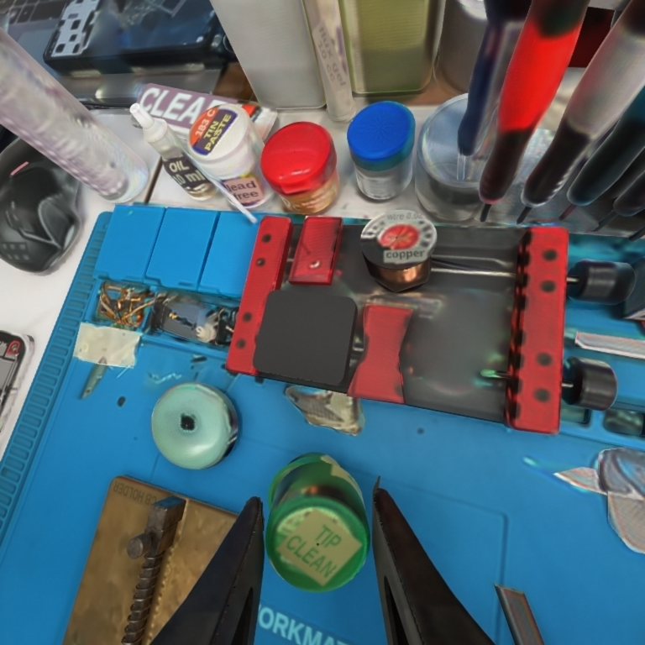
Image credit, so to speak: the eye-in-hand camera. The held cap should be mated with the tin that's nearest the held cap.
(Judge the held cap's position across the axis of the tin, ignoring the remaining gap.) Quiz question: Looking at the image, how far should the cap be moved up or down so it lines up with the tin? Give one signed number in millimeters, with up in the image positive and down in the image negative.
-2.4 mm

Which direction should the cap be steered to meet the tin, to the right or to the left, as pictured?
It should be steered to the left.

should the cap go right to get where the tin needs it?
no

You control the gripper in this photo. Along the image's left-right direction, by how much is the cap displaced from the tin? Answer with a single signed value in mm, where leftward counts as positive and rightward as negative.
-10.9 mm

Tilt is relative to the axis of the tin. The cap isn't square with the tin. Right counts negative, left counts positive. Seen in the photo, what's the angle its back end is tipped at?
-14°

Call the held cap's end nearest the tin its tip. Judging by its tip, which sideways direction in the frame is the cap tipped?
Left

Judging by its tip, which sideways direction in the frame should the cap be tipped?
Right

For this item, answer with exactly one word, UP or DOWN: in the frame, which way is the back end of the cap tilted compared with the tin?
DOWN

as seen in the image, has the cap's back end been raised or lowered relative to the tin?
it's been lowered.

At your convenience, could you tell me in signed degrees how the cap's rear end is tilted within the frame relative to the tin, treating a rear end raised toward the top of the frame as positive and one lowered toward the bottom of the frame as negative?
-15°
